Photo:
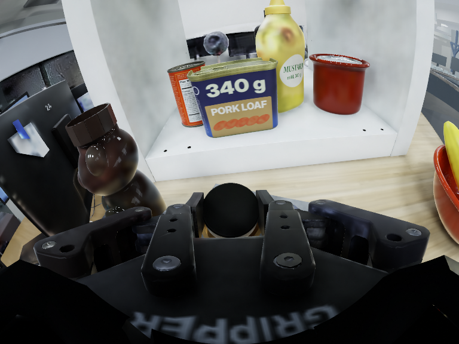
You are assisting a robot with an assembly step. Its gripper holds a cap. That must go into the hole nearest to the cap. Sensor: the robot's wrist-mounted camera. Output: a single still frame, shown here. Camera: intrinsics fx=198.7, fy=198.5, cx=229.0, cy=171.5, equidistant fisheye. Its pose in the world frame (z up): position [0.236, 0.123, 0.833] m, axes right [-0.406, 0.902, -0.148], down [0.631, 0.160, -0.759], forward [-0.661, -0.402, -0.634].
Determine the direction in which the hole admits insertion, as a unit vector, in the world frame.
[0.00, 0.00, -1.00]

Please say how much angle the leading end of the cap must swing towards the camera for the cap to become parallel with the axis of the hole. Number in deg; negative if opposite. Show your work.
Leading end at (231, 215)
10 mm back along its center line: (230, 211)
If it were straight, that would be at (228, 206)
The difference has a component of 4.3 px closer to the camera
At about 1.11 px/mm, that's 4.3 / 1.11 = 3.9 mm
Its back end leans asin(3.9 / 10) = 23° that way, so its leading end points farther from the camera
Answer: 23

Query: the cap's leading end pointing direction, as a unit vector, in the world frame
[-0.29, -0.25, -0.92]

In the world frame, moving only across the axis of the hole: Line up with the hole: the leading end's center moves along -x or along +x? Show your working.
Move right ≈ -0.2 mm, along [-0.57, 0.82, 0.00]
Move farther from the camera ≈ 3.0 mm, along [-0.82, -0.57, 0.00]
x: -0.2 × -0.57 + 3.0 × -0.82 = -2.3 mm
Answer: -x

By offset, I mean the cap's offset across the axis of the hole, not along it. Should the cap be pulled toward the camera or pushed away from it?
pushed

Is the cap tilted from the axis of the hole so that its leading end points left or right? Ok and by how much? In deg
Left, 3°
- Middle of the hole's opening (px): (232, 220)
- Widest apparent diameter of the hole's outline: 57 px
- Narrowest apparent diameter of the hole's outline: 45 px
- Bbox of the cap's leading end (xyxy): [204, 191, 257, 242]
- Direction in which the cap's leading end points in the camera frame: [0.03, 0.48, 0.88]
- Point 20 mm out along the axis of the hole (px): (228, 204)
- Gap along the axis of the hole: 10.5 mm
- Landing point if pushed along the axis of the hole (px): (232, 223)
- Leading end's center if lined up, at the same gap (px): (230, 212)
